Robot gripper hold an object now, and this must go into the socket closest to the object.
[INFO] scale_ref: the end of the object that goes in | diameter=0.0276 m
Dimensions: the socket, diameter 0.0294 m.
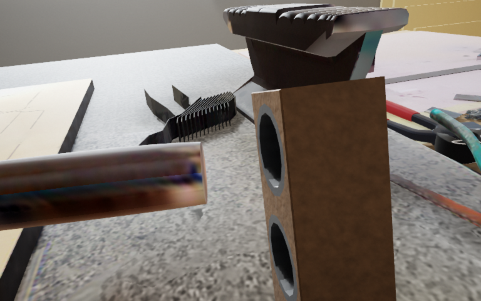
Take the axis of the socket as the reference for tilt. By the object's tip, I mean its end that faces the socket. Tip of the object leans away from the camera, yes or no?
No
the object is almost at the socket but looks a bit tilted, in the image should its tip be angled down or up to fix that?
its tip should be angled up.
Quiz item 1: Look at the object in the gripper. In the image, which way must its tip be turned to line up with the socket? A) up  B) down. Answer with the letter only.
A
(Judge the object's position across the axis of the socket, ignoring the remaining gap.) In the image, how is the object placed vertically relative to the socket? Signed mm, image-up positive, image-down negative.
-4.7 mm
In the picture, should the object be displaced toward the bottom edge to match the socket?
No
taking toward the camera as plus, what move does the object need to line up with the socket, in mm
+12.3 mm
